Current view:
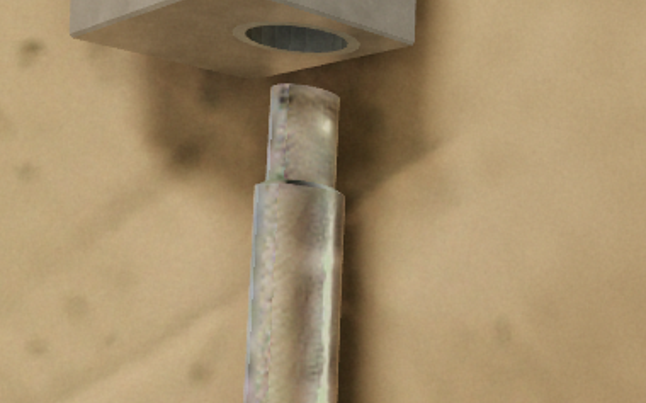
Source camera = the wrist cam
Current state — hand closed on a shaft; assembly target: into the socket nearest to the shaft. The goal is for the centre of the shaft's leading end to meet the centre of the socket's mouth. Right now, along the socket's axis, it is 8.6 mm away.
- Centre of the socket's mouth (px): [297, 39]
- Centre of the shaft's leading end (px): [305, 92]
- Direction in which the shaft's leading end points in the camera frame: [0.04, -1.00, 0.06]
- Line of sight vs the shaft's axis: 77°
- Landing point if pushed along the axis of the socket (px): [307, 39]
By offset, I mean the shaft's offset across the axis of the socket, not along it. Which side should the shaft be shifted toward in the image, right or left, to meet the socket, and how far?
Left, 2 mm
